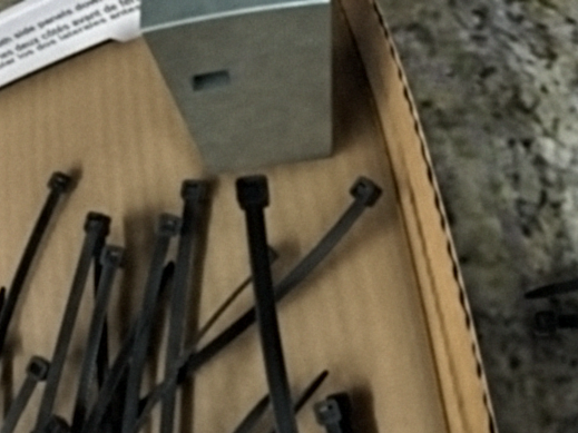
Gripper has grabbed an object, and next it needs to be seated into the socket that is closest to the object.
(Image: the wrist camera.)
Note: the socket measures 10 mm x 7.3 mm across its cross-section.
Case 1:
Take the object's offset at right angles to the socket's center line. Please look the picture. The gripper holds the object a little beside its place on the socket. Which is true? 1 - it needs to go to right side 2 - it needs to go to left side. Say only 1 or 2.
2
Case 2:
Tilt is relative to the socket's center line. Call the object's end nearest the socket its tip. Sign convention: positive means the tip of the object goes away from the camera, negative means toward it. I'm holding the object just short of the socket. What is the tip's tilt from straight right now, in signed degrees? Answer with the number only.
1.7
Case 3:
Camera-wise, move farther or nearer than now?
Farther
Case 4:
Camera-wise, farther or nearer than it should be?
Nearer
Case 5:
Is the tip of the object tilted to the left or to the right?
The tip is tilted to the left.
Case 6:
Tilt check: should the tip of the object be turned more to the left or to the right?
right
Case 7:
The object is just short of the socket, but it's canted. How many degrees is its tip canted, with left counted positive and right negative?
+8.1°
